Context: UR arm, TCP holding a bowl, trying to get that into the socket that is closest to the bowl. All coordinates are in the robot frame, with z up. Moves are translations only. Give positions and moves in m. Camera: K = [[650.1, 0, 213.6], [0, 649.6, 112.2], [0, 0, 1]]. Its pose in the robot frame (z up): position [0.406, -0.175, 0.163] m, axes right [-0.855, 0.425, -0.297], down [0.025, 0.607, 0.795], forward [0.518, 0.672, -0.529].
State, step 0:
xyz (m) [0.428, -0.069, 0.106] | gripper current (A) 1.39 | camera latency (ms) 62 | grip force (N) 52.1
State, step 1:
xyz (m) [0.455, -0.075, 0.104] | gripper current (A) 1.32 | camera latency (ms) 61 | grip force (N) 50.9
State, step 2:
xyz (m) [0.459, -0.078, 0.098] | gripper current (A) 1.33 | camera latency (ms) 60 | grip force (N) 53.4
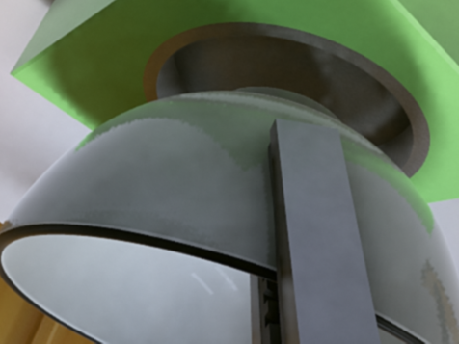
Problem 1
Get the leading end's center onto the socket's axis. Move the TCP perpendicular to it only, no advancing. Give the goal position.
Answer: [0.459, -0.078, 0.098]

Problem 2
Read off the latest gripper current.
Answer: 1.33 A
